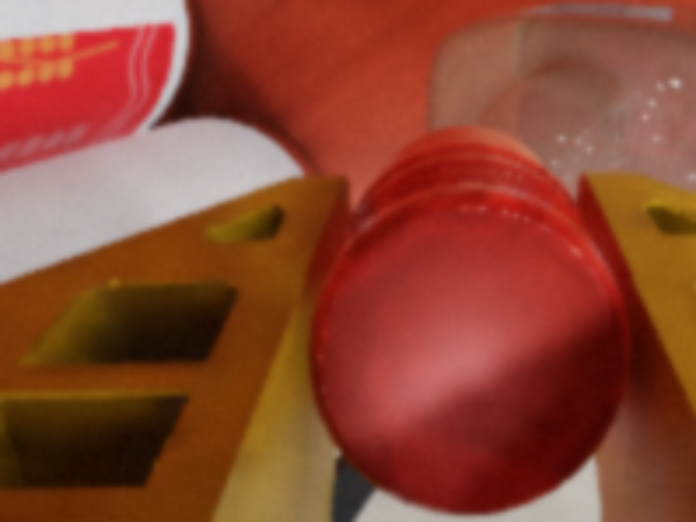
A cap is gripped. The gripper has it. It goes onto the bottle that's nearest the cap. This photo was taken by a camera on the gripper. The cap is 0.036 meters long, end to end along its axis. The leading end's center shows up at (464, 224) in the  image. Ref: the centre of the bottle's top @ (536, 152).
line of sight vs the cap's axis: 13.9°
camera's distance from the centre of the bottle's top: 13.8 cm
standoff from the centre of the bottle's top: 31 mm
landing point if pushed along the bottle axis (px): (524, 166)
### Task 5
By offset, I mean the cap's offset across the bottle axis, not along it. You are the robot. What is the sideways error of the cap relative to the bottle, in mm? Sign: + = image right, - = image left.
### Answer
-2 mm
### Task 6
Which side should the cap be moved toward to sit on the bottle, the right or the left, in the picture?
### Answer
right
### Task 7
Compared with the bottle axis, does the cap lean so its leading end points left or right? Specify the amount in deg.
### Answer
left, 15.6°
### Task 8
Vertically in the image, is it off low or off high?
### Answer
Low
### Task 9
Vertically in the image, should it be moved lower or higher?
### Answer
Higher
